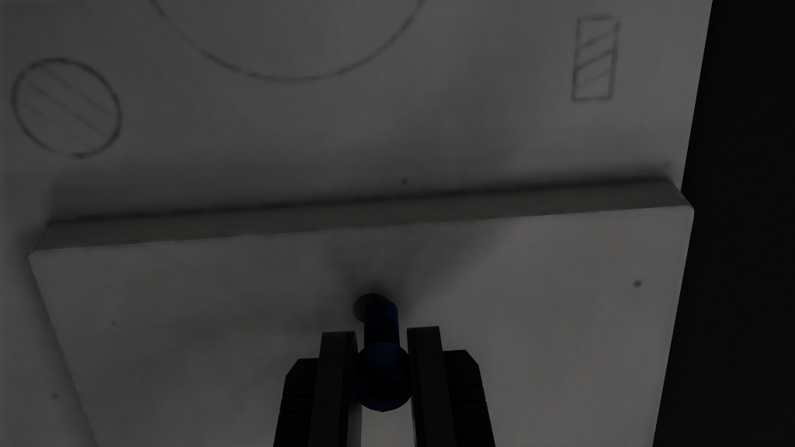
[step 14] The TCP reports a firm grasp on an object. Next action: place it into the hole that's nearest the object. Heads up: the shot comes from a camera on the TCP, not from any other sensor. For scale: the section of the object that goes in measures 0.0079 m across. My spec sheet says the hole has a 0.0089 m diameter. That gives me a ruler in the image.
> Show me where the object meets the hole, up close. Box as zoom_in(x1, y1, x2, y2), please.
zoom_in(300, 270, 440, 410)
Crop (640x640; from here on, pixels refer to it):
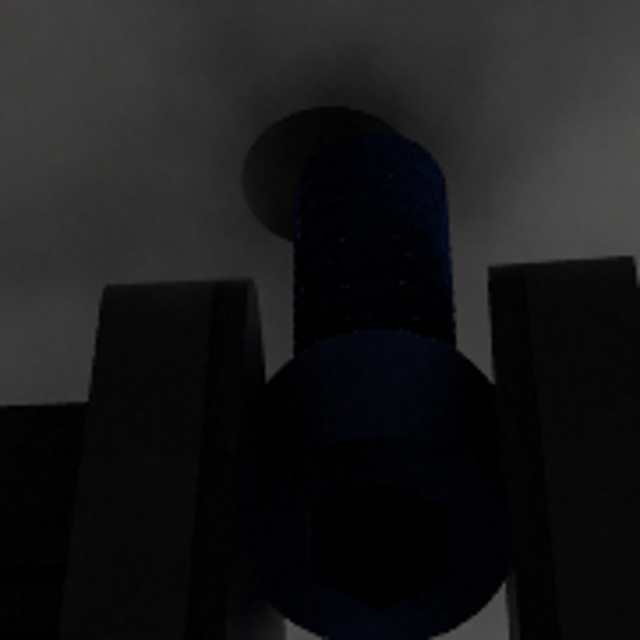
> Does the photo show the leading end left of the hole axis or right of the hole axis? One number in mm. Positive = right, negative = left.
2
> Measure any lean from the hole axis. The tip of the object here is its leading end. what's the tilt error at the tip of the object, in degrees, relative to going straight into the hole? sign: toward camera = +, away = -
-3°
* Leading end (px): (370, 189)
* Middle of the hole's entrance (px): (329, 179)
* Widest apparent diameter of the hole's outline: 171 px
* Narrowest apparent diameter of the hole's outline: 138 px
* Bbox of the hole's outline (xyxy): [243, 109, 414, 247]
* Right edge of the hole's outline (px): (415, 175)
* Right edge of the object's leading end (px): (447, 186)
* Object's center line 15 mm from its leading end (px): (375, 368)
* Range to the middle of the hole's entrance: 17.8 cm
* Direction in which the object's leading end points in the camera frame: [-0.04, -0.47, 0.88]
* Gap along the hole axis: 2 mm
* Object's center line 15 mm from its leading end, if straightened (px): (381, 380)
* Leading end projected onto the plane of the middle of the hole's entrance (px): (369, 172)
